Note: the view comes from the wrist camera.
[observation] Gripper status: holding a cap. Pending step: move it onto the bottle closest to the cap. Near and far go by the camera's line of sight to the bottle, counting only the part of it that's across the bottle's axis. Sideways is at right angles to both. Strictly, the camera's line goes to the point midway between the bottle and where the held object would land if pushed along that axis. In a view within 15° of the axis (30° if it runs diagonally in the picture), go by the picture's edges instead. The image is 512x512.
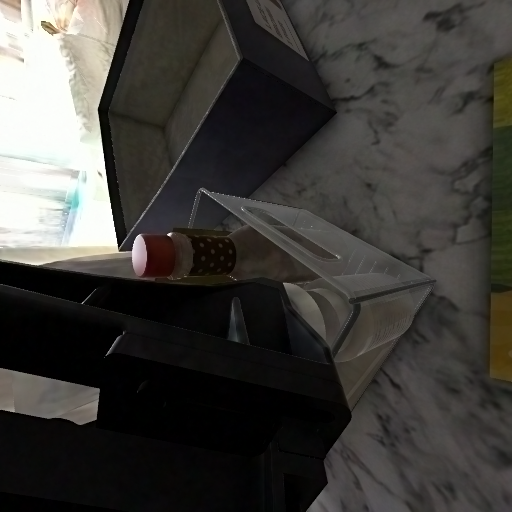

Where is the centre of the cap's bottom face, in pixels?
[289, 324]

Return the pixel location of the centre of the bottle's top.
[309, 324]

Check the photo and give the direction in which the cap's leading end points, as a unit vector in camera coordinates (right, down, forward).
[0.71, -0.06, 0.70]

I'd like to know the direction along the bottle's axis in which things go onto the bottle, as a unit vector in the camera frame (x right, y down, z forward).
[0.74, 0.00, 0.68]

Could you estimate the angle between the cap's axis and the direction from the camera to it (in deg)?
42°

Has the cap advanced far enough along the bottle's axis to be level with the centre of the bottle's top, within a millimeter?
no

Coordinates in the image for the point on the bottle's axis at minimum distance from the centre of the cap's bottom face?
[291, 329]

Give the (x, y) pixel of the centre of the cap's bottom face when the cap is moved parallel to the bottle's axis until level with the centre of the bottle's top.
[308, 319]

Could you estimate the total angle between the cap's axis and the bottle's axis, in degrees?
4°
